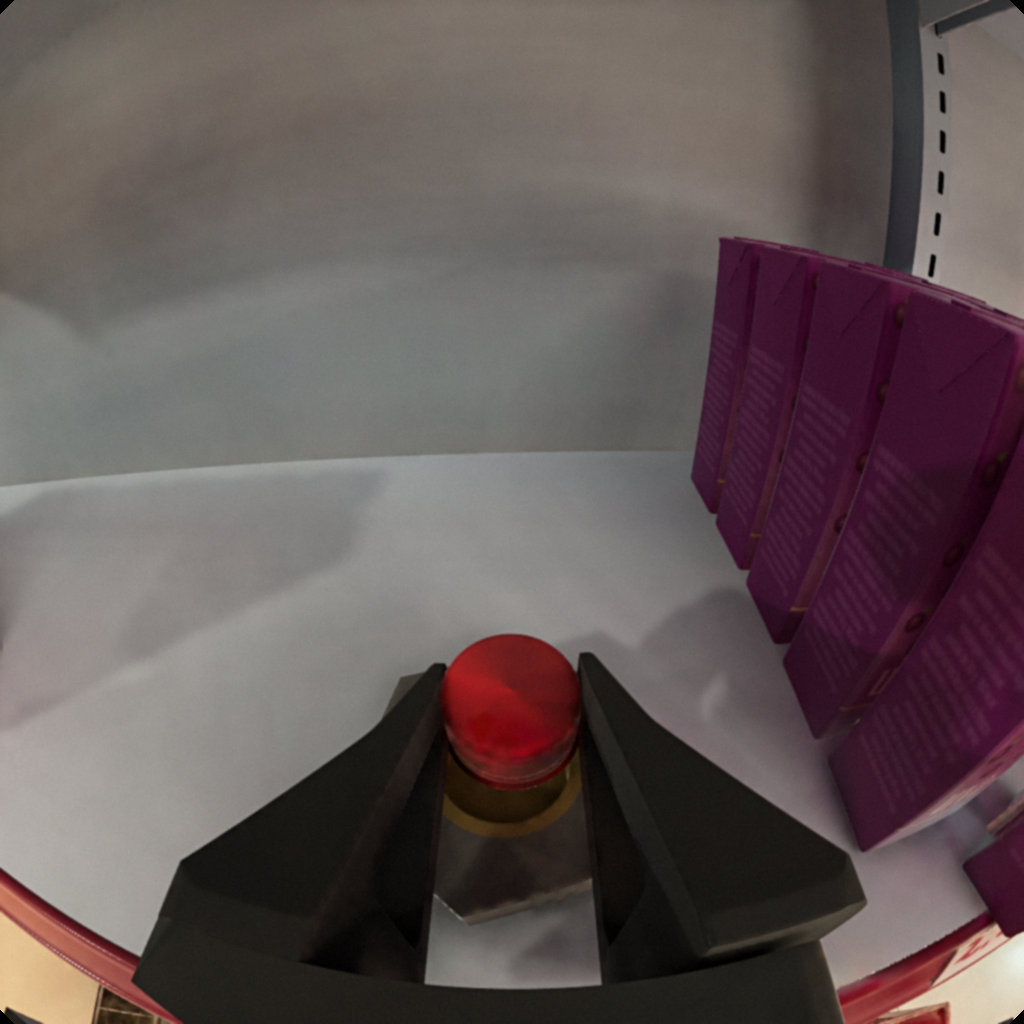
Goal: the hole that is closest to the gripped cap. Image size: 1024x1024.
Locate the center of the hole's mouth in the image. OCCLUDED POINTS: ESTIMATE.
(503,763)
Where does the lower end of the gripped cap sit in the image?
(512,727)
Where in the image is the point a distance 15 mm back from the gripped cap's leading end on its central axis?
(511,702)
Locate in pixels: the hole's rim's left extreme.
(437,766)
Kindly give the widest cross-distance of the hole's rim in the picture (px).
132
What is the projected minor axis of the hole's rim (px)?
113
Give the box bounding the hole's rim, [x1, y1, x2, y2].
[438, 709, 569, 823]
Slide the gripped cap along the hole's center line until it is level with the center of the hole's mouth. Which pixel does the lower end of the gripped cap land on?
(514,762)
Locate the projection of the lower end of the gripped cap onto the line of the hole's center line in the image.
(500,727)
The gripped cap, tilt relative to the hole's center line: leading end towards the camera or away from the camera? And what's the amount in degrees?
9° away
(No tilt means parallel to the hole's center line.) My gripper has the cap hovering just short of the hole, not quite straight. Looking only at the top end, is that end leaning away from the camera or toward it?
Toward the camera.
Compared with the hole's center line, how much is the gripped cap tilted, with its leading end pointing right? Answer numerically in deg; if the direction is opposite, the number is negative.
0
